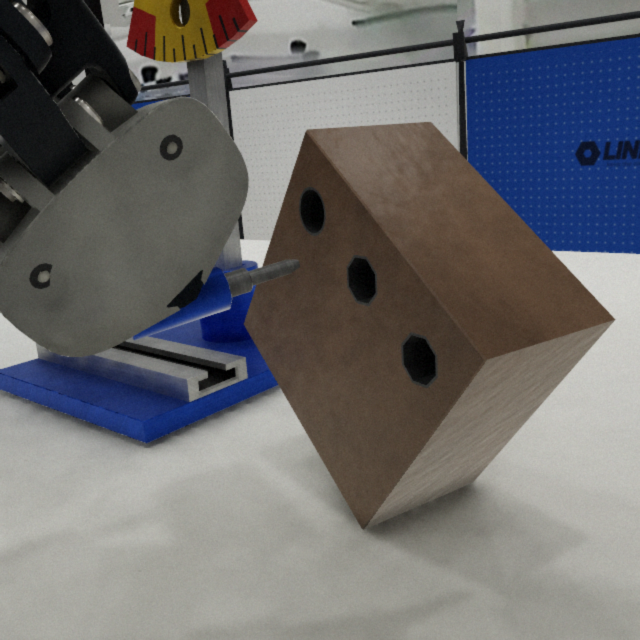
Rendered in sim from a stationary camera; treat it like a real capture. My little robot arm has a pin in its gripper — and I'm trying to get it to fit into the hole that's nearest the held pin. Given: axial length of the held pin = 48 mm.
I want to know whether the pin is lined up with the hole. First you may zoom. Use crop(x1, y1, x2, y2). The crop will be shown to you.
crop(140, 110, 420, 390)
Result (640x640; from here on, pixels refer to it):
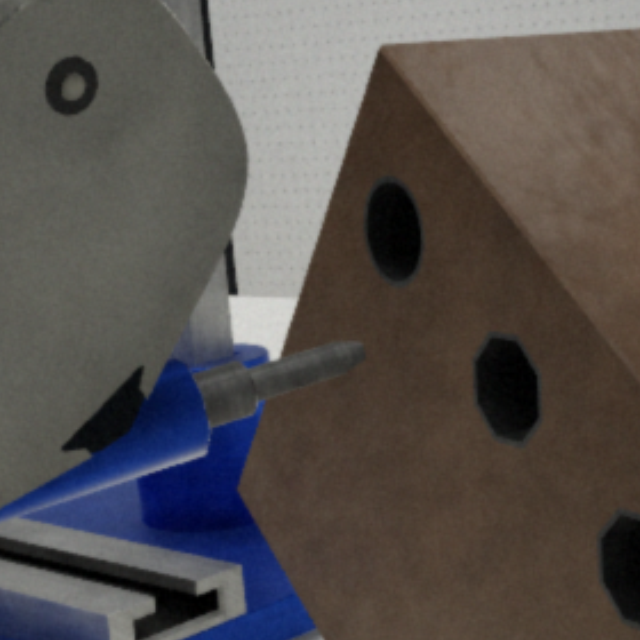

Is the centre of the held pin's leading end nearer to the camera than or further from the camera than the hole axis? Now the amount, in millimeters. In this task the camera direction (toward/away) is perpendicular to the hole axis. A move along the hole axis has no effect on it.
Further, 3.5 mm

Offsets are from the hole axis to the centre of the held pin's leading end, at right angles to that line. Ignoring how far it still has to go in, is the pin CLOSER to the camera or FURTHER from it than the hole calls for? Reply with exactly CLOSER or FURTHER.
FURTHER

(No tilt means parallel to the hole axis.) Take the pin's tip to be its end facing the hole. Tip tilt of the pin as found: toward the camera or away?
As found, the tip is tilted 7° toward the camera.

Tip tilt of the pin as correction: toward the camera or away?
As correction, the tip should be tilted 7° away from the camera.

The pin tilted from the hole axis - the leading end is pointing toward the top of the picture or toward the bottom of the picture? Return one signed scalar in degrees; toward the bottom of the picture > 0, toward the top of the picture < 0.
-7

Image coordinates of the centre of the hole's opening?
(506, 389)

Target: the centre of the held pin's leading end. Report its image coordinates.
(360, 351)

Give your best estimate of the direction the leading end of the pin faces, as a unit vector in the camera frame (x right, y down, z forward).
[0.87, -0.31, 0.40]

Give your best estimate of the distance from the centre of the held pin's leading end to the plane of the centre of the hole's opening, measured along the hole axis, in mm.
17.3 mm

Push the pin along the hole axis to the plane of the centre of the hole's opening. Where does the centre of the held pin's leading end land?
(478, 330)
